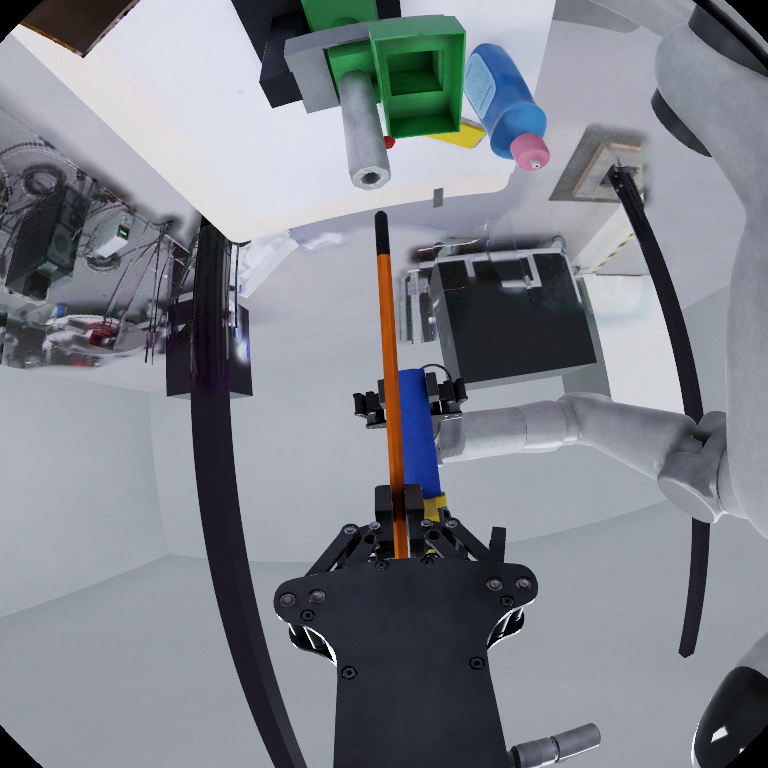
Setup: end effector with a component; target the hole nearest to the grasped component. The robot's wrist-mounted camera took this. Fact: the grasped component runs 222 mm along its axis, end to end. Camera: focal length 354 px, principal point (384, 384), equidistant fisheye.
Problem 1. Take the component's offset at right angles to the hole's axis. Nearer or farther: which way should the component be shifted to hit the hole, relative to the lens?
Farther
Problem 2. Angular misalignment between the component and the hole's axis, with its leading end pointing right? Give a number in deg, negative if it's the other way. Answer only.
4.5
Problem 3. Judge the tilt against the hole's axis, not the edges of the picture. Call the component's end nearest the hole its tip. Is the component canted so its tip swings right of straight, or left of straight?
Right
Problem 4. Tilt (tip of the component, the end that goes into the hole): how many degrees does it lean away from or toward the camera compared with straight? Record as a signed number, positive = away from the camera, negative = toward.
-3.8°
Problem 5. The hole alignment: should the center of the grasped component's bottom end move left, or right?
left
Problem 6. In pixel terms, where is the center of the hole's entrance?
(371, 179)
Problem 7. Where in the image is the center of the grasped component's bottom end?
(380, 212)
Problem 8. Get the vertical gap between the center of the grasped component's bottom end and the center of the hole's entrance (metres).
0.0276
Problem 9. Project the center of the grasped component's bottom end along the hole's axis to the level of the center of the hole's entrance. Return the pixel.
(374, 175)
